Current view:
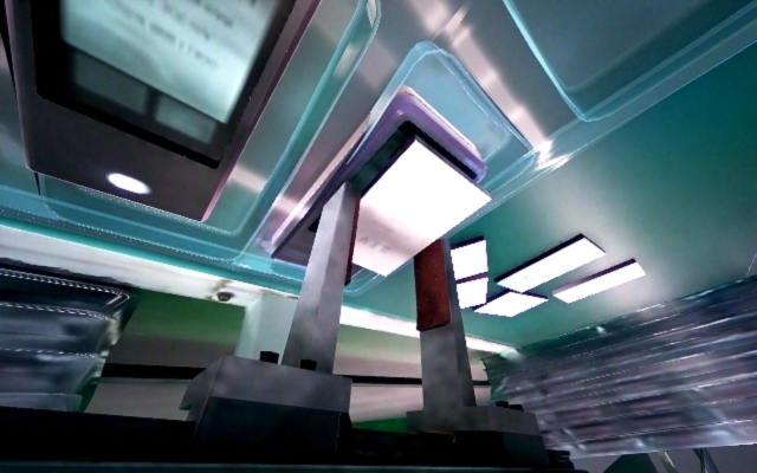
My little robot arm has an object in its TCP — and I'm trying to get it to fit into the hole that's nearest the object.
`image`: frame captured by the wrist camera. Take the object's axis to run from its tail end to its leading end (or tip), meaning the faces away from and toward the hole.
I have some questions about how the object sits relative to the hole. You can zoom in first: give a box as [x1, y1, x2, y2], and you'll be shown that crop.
[230, 0, 560, 330]
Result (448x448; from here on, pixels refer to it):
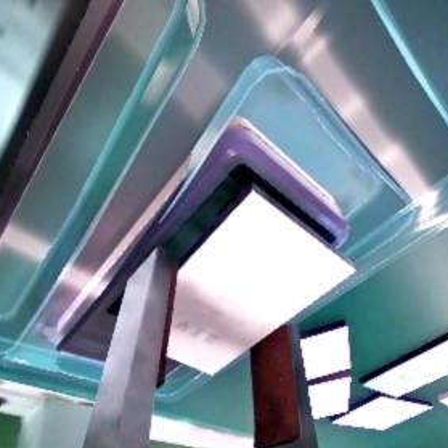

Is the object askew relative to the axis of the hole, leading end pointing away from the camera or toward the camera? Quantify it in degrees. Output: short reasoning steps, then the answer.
If it were straight, the object would be seen about 50° from end-on
It's seen about 44° from end-on
Its tail end leans 50 - 44 = 6° toward the camera, so its leading end points away from the camera
Final answer: away, 6°

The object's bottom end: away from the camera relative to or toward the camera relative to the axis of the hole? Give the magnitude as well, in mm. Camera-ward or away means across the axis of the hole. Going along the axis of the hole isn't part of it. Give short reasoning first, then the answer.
Leading end at [226, 296], hole at [214, 277]
Gap along the axis ≈ 6.8 mm
Pushed straight in, it lands at [223, 280]
Its miss has a component of 5.4 px away from the camera
Scale that way ≈ 2.04 px/mm
Offset = 5.4 / 2.04 = 2.6 mm
Final answer: away, 2.6 mm

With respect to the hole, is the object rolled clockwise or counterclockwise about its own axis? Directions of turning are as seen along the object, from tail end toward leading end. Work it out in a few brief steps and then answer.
Across its leading end, its midline runs from [173, 266] to [271, 321]
Matched to the hole, that would run from [174, 264] to [269, 322]
So it's rolled about 2° counterclockwise
Final answer: counterclockwise

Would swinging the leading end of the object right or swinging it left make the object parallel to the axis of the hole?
left

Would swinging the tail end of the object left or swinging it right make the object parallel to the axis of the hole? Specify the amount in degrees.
right, 5°
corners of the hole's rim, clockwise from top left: [240, 158], [339, 237], [198, 345], [102, 311]
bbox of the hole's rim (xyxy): [102, 158, 339, 345]
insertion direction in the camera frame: [-0.13, -0.79, 0.60]
